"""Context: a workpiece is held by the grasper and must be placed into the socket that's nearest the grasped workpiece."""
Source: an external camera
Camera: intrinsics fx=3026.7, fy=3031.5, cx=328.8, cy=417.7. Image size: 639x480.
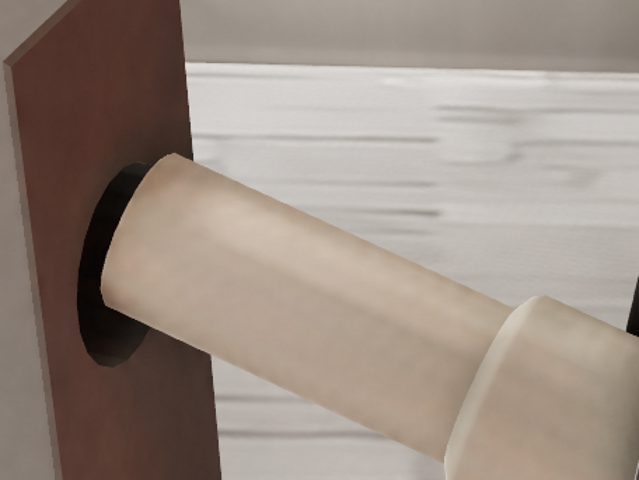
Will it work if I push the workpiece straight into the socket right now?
Not yet. Swing the workpiece's back end 14° up in the image and 11° towards the camera, pivoting on its leading end. Move the workpiece 0.37 cm down in the image and 0.65 cm away from the camera. Then push it straight in.
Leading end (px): (138, 227)
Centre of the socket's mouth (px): (125, 265)
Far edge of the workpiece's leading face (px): (159, 228)
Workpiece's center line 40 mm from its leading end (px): (523, 406)
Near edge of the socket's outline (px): (80, 257)
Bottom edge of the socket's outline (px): (106, 368)
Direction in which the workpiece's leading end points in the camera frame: [-0.89, -0.42, 0.16]
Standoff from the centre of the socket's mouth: 0.36 cm
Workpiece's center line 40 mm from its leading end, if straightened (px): (539, 302)
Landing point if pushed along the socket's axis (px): (103, 221)
